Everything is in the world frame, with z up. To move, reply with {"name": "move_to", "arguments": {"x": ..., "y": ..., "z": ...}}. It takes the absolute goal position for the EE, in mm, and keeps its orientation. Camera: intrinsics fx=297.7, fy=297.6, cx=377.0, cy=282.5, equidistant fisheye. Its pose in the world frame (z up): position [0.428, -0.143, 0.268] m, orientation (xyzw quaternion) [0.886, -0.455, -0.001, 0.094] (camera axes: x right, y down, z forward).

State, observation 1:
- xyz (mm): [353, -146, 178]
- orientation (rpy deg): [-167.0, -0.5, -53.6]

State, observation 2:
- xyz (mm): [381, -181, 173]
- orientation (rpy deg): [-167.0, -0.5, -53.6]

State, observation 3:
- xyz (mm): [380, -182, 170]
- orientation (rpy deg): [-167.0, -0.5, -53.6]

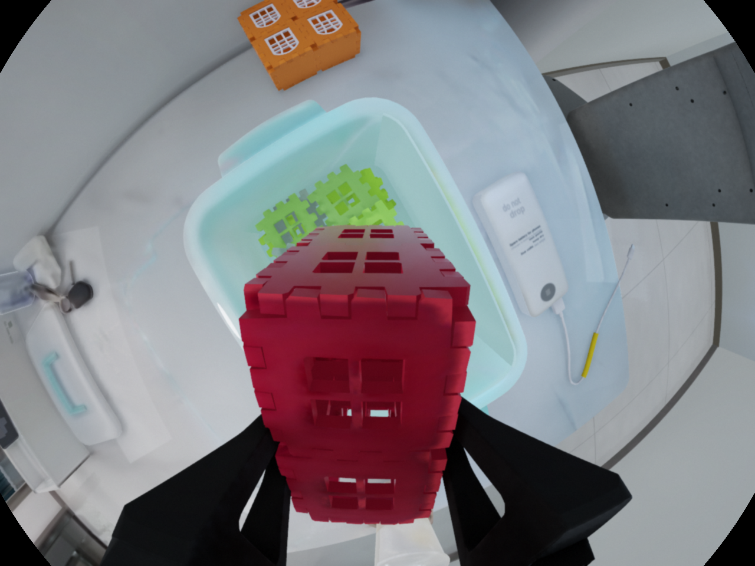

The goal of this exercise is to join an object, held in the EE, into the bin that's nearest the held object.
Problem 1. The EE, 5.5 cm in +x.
{"name": "move_to", "arguments": {"x": 435, "y": -182, "z": 170}}
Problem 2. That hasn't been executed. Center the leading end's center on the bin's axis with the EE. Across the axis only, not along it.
{"name": "move_to", "arguments": {"x": 379, "y": -181, "z": 170}}
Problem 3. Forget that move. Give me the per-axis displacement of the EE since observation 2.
[-1, -1, -3]
